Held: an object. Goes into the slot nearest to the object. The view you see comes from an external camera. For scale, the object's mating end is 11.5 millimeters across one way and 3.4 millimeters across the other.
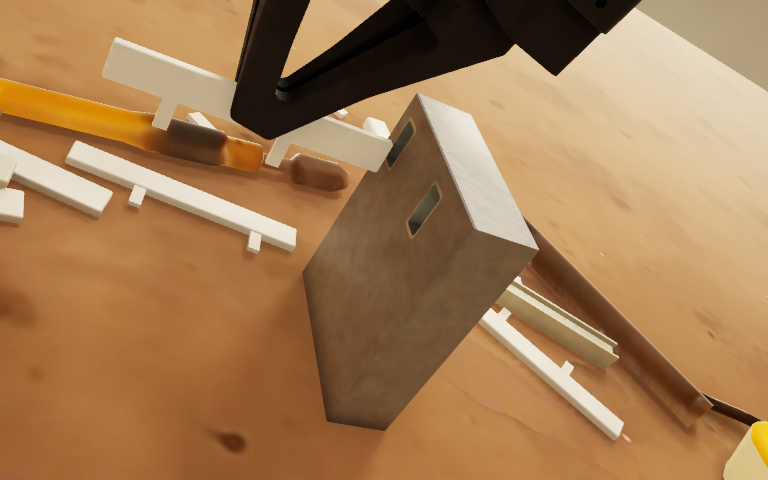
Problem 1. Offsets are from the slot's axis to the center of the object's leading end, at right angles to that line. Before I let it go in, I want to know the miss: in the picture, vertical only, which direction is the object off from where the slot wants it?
Down
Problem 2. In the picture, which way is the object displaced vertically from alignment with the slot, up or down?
Down
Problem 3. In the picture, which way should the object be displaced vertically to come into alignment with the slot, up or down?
Up
